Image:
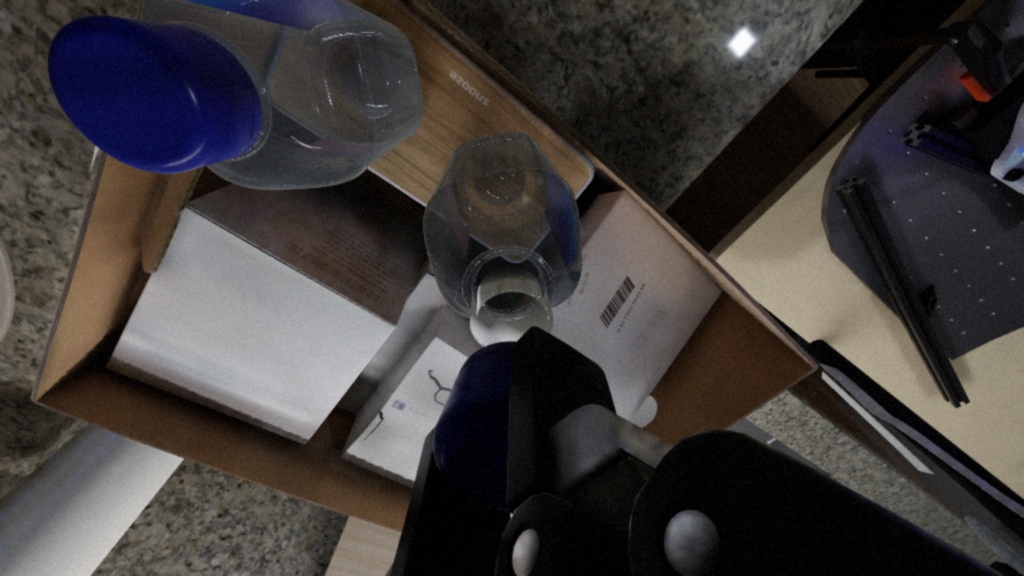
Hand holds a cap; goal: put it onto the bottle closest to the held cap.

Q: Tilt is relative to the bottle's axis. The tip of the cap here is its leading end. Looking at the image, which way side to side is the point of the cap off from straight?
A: Right
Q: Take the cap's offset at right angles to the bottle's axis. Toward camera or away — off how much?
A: 4 mm away from the camera.
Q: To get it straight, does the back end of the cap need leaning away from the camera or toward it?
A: Away from the camera
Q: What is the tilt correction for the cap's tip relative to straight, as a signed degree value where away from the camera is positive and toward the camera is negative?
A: -8°
